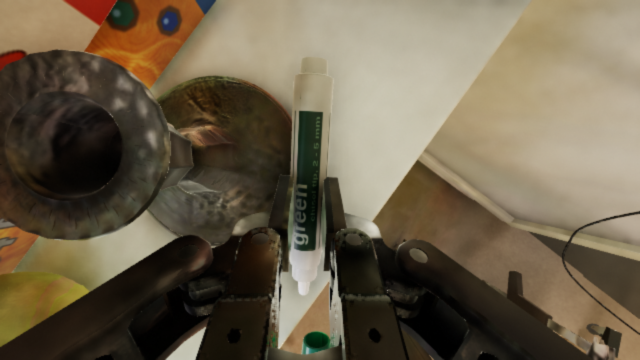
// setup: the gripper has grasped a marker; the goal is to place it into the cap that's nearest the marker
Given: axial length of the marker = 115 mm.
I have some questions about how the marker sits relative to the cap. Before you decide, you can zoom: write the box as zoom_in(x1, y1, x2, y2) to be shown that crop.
zoom_in(210, 190, 380, 360)
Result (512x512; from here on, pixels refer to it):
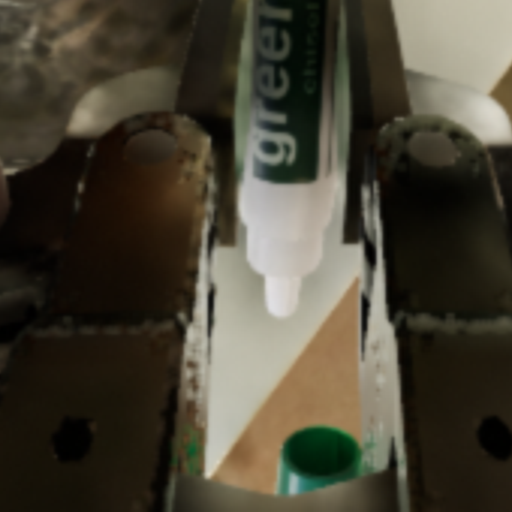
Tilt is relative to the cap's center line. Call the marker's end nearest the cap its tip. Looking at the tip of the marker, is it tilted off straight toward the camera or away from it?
Away
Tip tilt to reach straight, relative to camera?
12° toward the camera.
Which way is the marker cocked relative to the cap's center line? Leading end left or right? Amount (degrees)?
left, 1 deg
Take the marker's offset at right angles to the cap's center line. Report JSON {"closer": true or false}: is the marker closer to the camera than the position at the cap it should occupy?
{"closer": true}
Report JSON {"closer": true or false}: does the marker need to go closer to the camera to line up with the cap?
{"closer": false}
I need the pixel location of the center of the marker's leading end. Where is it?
[281, 316]
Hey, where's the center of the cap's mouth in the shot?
[321, 450]
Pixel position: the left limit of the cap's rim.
[286, 449]
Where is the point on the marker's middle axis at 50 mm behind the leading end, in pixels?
[294, 49]
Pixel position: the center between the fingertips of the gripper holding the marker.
[295, 11]
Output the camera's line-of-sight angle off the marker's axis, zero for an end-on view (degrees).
51 deg
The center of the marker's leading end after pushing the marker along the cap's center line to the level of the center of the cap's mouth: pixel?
[275, 471]
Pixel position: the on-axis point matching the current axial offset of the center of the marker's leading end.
[327, 302]
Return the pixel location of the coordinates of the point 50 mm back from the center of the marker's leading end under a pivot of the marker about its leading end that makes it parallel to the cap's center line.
[291, 34]
